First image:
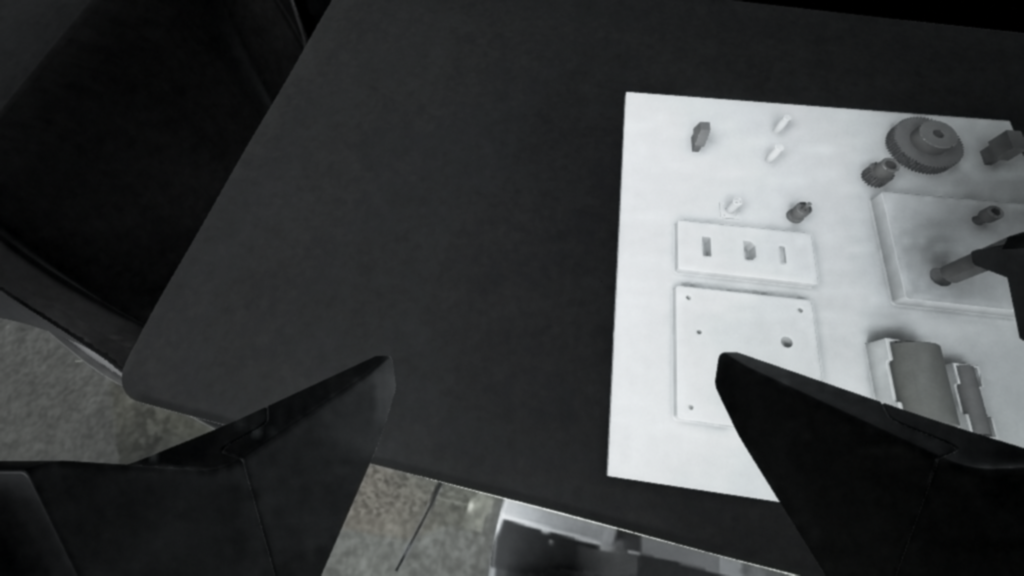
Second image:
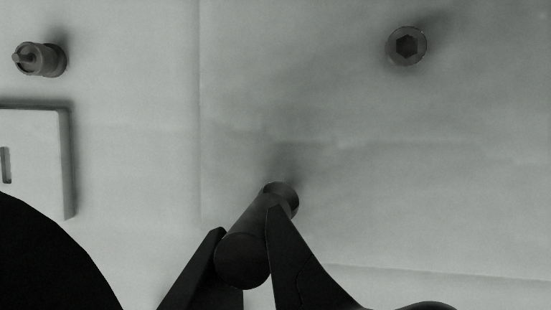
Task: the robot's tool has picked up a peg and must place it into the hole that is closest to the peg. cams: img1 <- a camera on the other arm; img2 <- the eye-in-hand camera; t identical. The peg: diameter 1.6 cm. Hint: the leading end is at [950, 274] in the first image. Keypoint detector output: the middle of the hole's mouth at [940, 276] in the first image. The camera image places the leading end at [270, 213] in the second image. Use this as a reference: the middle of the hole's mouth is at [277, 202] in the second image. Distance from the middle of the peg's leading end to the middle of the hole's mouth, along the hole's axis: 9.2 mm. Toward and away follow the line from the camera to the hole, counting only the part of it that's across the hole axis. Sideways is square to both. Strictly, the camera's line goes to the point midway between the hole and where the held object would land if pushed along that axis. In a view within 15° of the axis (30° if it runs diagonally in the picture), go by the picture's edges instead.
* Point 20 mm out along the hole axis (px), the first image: [965, 266]
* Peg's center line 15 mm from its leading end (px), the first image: [969, 266]
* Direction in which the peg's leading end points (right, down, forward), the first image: [0.02, 0.39, 0.92]
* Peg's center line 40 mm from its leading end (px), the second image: [249, 249]
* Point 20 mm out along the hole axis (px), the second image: [269, 217]
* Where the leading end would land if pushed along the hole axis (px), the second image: [274, 206]
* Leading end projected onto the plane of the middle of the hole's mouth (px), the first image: [939, 278]

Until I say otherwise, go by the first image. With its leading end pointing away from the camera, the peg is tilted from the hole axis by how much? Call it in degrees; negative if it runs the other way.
-1.1

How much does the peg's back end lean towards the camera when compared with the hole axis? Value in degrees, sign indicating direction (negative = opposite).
-1.1

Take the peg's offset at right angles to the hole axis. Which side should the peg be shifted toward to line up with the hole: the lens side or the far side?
the far side

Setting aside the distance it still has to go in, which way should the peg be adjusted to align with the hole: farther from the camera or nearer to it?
Farther

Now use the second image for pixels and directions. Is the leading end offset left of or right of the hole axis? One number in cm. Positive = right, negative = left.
0.0

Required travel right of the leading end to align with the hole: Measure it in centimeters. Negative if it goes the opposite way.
0.0
